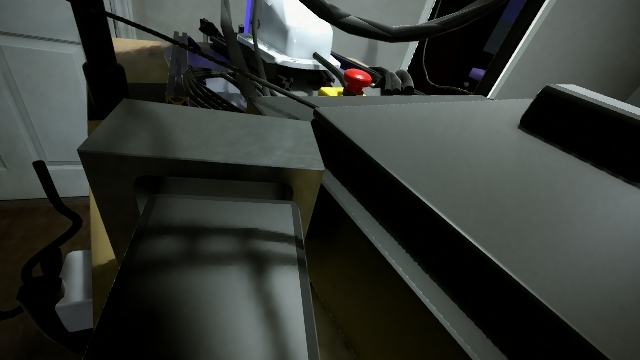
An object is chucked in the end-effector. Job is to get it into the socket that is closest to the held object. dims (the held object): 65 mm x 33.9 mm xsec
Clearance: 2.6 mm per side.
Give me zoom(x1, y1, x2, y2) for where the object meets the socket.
zoom(70, 0, 430, 360)
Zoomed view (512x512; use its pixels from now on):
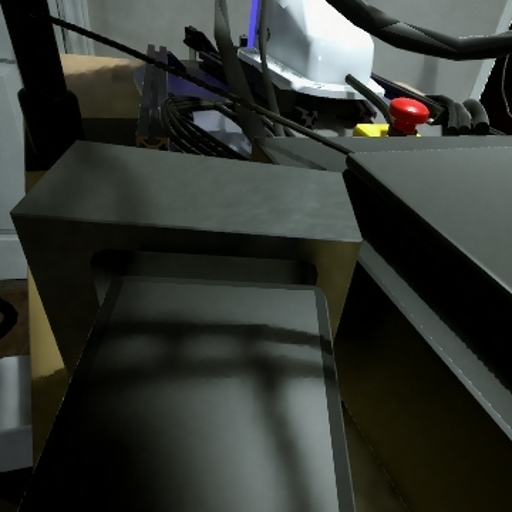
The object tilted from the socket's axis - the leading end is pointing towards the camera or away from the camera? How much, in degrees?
Towards, 4 degrees
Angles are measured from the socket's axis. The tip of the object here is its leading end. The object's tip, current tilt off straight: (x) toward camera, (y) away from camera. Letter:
x
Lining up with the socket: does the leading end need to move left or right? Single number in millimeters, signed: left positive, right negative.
4.5
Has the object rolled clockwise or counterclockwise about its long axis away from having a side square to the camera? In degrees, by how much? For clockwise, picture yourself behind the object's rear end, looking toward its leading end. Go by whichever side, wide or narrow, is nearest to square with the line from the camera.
Counterclockwise, 2 degrees
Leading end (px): (225, 309)
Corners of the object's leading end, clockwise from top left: (115, 270), (323, 282), (307, 338), (128, 335)
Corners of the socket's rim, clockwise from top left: (85, 247), (320, 262), (304, 336), (106, 335)
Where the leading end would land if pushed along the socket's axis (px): (226, 298)
